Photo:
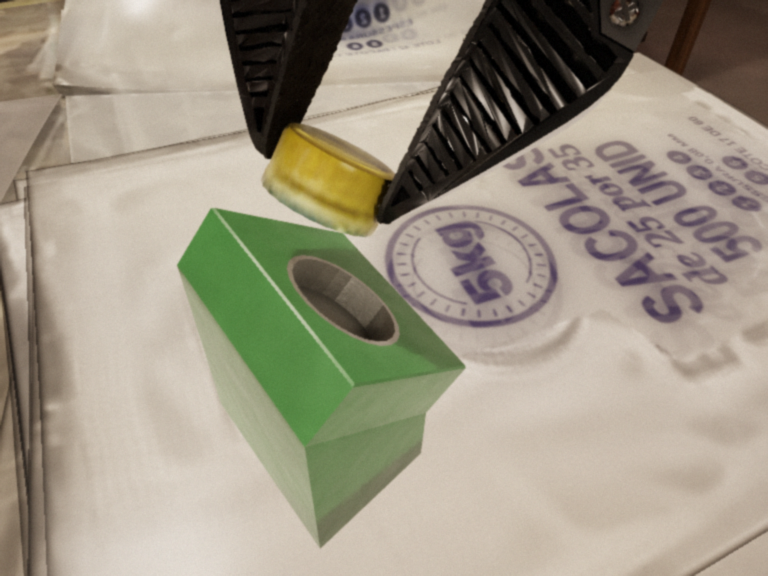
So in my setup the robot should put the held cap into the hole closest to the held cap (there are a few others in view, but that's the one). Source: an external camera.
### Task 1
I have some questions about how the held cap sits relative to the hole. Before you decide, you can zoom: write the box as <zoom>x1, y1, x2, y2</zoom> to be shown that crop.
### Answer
<zoom>90, 30, 470, 410</zoom>
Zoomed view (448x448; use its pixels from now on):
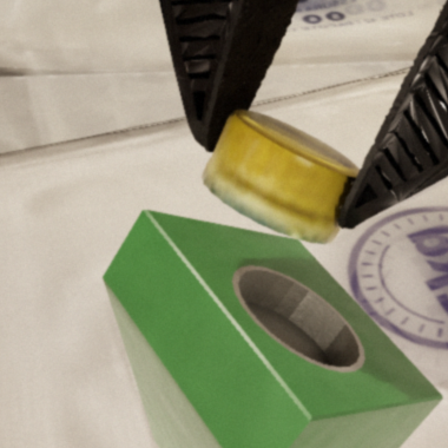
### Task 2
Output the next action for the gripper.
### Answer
Swing the held cap's tail end 8° right, pivoting on its leading end. Move the held cap 17.3 mm right and 1.4 mm to the near side. Then slide it straight in.
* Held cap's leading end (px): [270, 206]
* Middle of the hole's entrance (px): [300, 316]
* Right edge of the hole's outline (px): [359, 357]
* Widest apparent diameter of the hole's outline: 145 px
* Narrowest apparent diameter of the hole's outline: 57 px
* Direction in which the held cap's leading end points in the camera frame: [-0.45, 0.83, 0.33]
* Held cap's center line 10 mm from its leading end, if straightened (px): [299, 164]
